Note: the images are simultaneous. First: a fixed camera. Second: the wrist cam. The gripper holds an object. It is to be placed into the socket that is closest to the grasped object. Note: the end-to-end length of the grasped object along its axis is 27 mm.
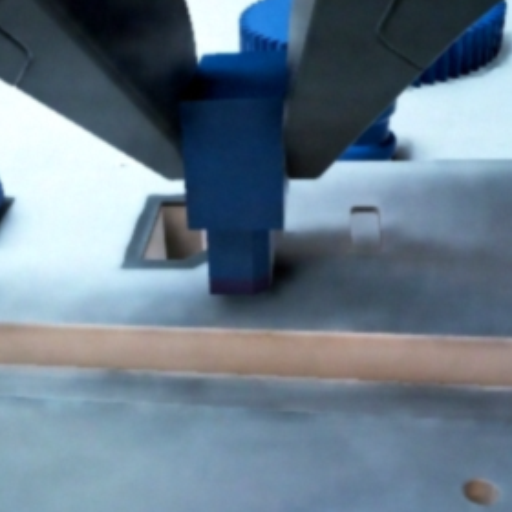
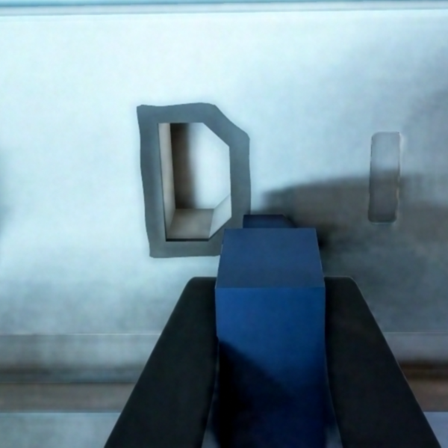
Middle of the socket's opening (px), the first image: (183, 229)
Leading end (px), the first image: (244, 265)
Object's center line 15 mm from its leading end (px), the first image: (241, 163)
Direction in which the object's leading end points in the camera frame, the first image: [0.12, 0.86, 0.50]
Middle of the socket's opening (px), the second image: (196, 184)
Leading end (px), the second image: (270, 266)
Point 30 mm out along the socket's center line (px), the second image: (167, 298)
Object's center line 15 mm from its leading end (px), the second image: (270, 318)
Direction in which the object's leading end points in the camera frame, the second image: [0.02, -0.29, 0.96]
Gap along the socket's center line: 1 mm
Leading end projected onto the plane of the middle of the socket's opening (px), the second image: (270, 262)
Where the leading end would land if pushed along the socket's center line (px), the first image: (245, 273)
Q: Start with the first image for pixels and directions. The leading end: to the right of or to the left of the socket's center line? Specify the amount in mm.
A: 9 mm right
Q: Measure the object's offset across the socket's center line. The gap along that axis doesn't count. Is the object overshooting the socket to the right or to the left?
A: right
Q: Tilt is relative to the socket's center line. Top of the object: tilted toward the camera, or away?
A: Away
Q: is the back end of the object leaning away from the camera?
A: yes
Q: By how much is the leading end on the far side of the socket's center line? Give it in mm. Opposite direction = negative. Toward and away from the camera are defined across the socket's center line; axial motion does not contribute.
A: -14
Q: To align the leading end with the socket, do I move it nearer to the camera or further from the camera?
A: Further
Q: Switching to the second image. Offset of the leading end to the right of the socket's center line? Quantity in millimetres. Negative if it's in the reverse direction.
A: 12
